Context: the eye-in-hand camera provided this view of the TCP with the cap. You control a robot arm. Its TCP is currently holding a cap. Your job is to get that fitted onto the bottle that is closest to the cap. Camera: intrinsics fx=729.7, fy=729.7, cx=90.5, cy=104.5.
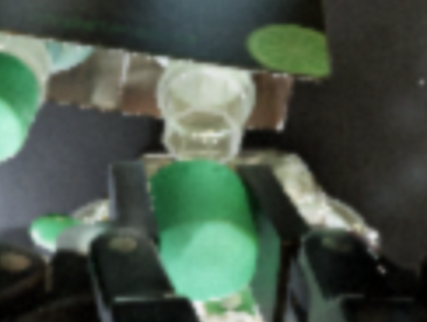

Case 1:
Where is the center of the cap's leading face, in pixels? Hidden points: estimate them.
(192, 201)
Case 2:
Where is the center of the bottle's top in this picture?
(202, 138)
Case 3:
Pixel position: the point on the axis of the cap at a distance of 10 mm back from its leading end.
(197, 230)
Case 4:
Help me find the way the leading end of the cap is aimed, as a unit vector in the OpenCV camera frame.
[0.00, -0.52, 0.85]
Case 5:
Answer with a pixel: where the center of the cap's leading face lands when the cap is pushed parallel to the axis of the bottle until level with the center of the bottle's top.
(196, 143)
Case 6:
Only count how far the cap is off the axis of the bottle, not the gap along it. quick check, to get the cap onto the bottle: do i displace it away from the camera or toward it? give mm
toward the camera, 1.8 mm
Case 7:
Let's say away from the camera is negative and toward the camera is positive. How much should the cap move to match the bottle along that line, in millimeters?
+1.8 mm
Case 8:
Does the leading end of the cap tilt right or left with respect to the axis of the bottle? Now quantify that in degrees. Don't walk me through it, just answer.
10° left
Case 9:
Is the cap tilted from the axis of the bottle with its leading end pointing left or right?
Left
